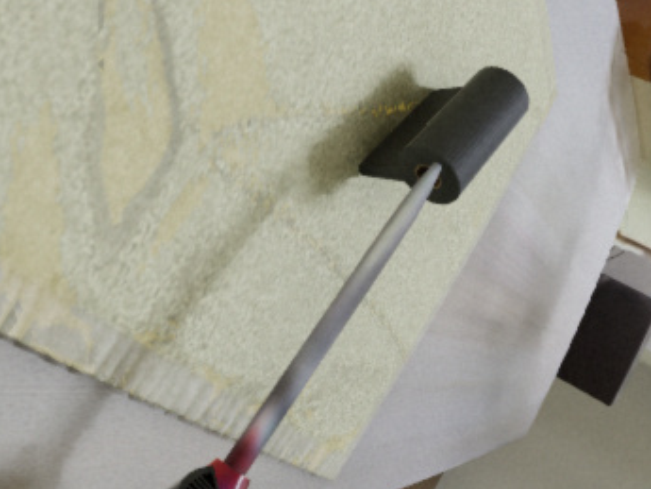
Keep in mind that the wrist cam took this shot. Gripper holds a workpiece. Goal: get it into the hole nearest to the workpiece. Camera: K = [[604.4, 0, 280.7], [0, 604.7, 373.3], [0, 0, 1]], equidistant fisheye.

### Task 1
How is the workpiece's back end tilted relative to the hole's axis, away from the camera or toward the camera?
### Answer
away
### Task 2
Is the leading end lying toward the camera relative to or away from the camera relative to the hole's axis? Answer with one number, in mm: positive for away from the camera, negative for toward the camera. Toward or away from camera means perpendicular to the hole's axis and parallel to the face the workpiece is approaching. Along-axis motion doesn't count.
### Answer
-9.9
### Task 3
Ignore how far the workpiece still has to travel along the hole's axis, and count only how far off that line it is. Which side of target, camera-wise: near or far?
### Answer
Near.
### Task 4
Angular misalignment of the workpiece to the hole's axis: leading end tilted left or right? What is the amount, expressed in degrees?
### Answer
5° left
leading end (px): (438, 165)
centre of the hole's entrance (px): (427, 176)
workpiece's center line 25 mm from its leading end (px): (393, 230)
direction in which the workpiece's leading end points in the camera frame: [0.56, -0.81, 0.17]
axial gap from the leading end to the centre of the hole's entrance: 2.4 mm
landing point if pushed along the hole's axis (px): (442, 160)
